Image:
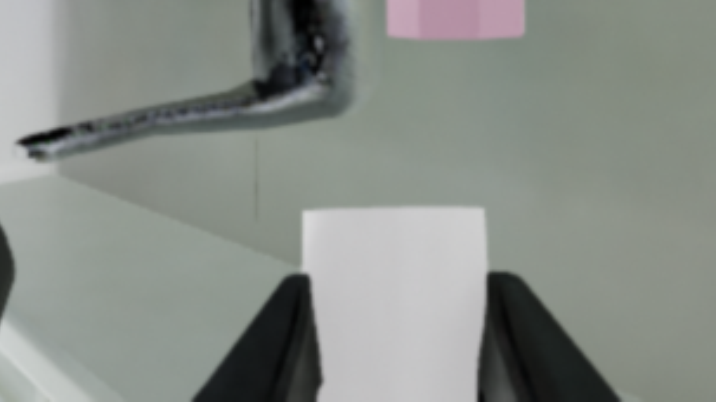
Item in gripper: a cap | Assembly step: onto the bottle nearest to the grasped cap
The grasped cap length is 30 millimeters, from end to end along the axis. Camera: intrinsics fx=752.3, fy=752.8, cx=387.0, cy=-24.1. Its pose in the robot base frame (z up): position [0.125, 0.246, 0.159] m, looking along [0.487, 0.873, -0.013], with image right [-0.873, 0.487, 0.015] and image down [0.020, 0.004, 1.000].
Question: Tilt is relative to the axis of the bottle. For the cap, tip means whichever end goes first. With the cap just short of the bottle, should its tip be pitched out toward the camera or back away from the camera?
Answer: Out toward the camera
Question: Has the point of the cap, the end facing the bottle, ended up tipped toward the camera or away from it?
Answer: Away from it
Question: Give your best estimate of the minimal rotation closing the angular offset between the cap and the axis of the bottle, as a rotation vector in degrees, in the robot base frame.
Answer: [-16, 9, 0]
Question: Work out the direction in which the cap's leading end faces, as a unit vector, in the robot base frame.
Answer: [0.15, 0.27, -0.95]
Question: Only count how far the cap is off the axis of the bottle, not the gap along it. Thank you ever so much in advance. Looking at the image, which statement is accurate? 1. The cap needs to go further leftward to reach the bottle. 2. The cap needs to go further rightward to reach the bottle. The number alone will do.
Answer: 2
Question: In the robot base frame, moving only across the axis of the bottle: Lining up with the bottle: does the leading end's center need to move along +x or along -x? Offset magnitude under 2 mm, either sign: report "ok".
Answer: -x
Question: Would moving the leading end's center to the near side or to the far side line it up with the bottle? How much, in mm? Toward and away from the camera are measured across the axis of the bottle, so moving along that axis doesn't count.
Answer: Unclear from this view: somewhere between 7.0 mm to the near side and 9.0 mm to the far side. A closer look or another angle would help.
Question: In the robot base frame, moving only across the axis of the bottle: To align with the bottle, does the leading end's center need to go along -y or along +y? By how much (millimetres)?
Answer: 4.4 mm +y
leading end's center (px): (393, 210)
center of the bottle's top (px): (457, 34)
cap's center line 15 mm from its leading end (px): (395, 336)
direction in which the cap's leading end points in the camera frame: [-0.02, -0.95, 0.32]
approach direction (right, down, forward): [-0.02, -1.00, 0.01]
